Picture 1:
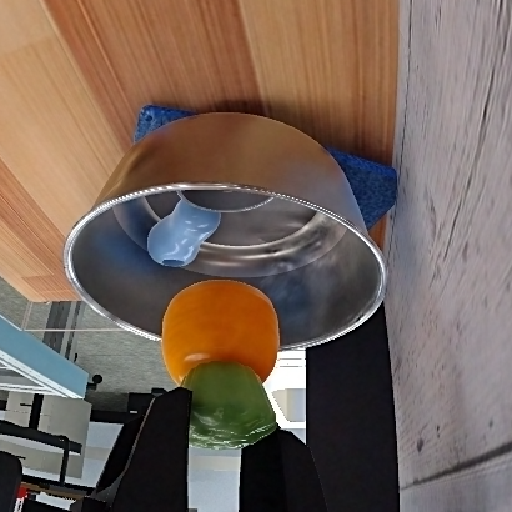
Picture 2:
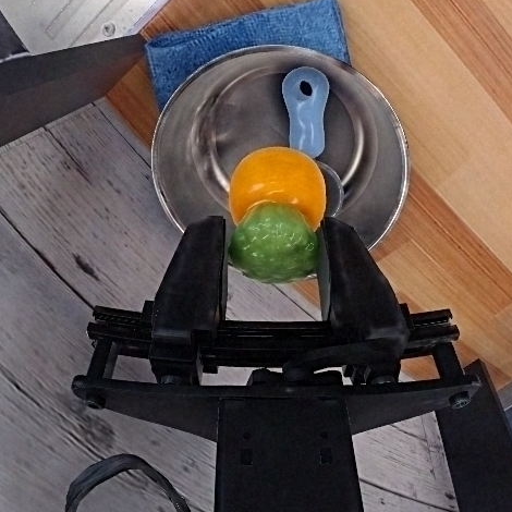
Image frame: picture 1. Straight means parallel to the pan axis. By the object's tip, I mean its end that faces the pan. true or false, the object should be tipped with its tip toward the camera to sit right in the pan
true
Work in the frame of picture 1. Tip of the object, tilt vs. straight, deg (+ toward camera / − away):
-14°
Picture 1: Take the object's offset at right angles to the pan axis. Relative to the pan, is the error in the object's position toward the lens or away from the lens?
Away from the lens
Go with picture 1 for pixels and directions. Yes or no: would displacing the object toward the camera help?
Yes
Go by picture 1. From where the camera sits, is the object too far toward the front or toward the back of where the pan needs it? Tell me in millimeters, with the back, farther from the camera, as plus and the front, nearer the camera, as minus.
+0.9 mm
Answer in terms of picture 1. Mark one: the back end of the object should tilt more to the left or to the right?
left
